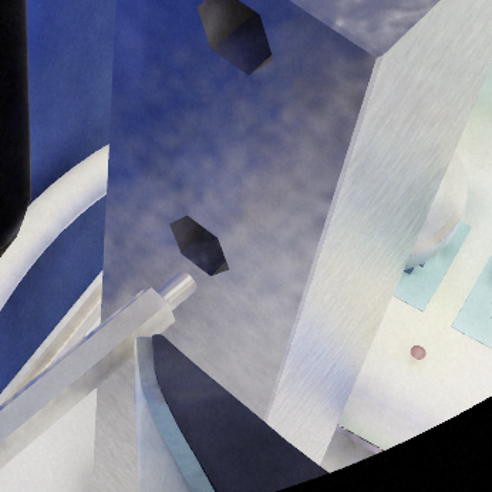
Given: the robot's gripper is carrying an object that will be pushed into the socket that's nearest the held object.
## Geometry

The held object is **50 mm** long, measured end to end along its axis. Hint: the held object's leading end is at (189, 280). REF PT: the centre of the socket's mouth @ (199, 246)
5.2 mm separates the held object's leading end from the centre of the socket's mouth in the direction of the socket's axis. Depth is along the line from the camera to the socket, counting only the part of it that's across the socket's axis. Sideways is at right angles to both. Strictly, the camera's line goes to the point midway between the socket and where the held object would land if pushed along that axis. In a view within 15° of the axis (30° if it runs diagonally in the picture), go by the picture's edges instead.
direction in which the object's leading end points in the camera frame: [0.67, -0.54, 0.51]
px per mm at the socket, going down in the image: 8.2
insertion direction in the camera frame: [0.62, -0.59, 0.52]
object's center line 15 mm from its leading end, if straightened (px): (102, 365)
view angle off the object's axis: 64.7 degrees
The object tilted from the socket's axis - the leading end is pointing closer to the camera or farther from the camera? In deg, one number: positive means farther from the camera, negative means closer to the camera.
-0.6
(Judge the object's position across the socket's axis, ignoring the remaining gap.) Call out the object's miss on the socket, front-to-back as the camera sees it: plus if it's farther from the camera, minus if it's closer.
-2.3 mm
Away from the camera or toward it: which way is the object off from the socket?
toward
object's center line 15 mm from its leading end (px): (95, 358)
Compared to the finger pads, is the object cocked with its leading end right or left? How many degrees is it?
49.8 degrees right
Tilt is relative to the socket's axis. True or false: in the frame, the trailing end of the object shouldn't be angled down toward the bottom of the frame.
False
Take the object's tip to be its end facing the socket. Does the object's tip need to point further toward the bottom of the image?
No
